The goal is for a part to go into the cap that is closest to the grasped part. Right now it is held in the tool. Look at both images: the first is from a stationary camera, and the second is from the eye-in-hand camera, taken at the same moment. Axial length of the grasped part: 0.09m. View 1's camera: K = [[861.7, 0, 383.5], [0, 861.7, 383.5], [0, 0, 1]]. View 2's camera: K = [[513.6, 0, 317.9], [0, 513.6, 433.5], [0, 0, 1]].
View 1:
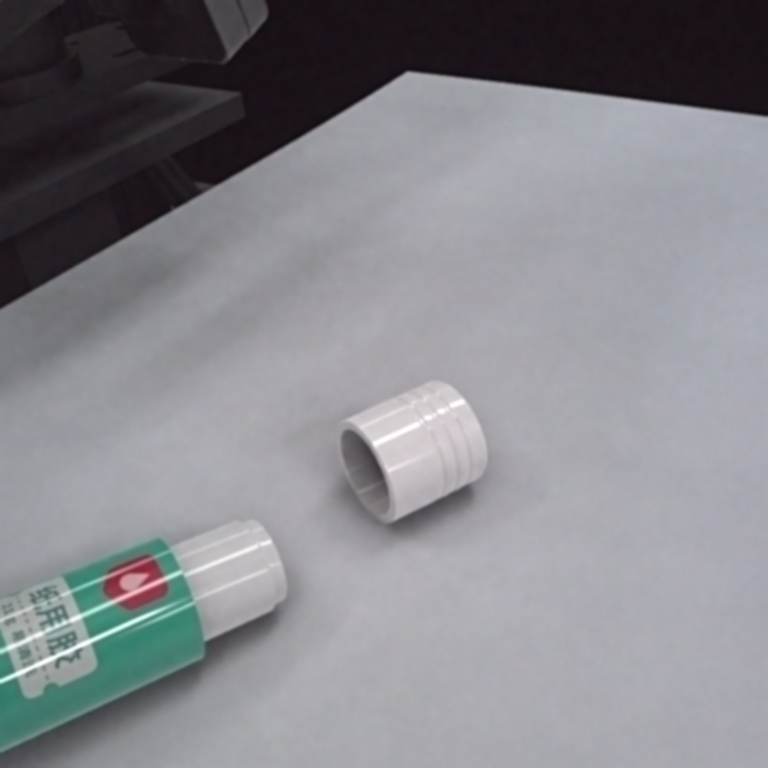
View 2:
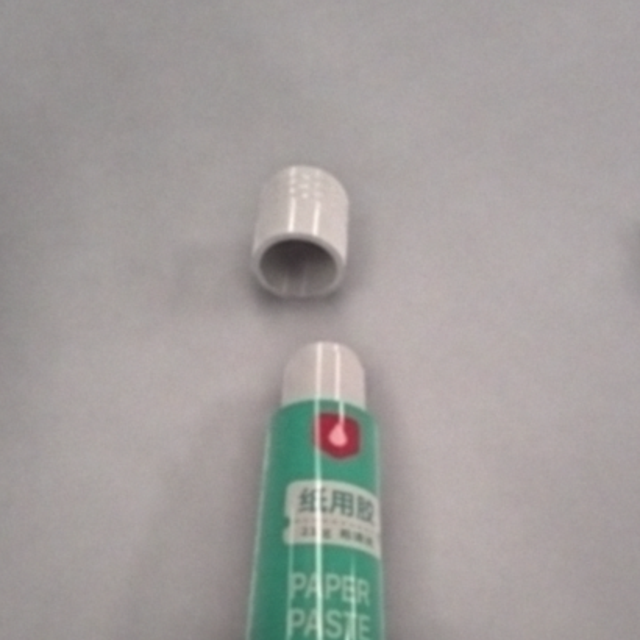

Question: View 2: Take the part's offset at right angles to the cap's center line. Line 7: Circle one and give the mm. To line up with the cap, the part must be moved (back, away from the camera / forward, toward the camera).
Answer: Forward, toward the camera, 2 mm
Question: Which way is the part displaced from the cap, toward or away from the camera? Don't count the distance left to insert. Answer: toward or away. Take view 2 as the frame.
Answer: away
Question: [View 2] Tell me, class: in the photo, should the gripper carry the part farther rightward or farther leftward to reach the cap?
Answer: It should carry it farther leftward.
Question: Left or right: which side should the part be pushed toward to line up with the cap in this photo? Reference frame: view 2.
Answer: left
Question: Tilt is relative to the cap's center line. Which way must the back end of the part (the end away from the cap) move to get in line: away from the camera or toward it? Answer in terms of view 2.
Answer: Away from the camera
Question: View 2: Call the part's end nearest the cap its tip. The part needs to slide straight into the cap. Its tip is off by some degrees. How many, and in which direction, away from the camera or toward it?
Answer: 6 degrees, away from the camera.
